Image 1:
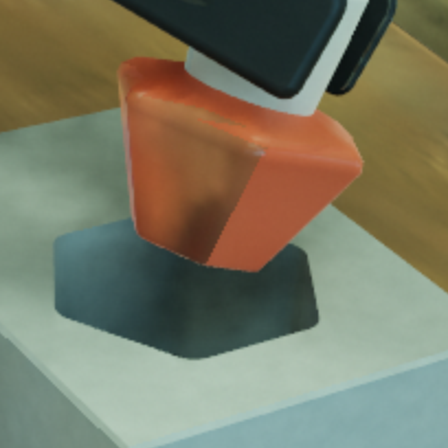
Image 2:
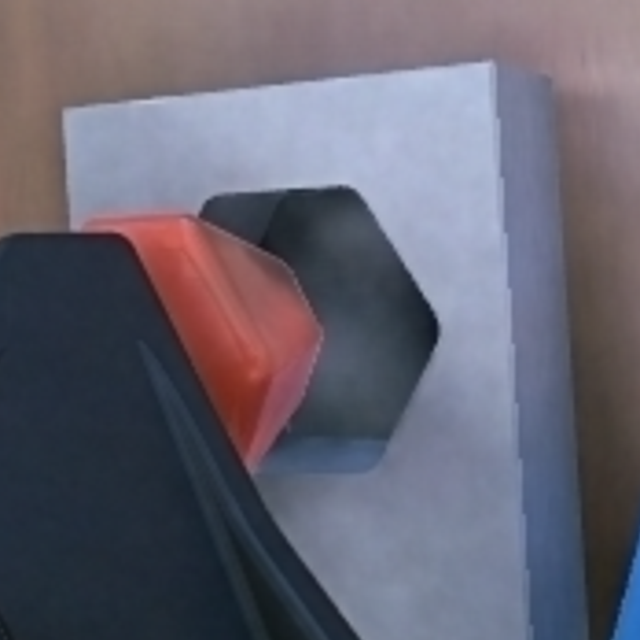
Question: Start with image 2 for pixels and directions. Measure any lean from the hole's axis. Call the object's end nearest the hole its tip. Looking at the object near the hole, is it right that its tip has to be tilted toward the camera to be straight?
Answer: No
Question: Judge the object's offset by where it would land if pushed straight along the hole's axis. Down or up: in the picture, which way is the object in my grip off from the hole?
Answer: up
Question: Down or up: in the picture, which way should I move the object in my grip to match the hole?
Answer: down
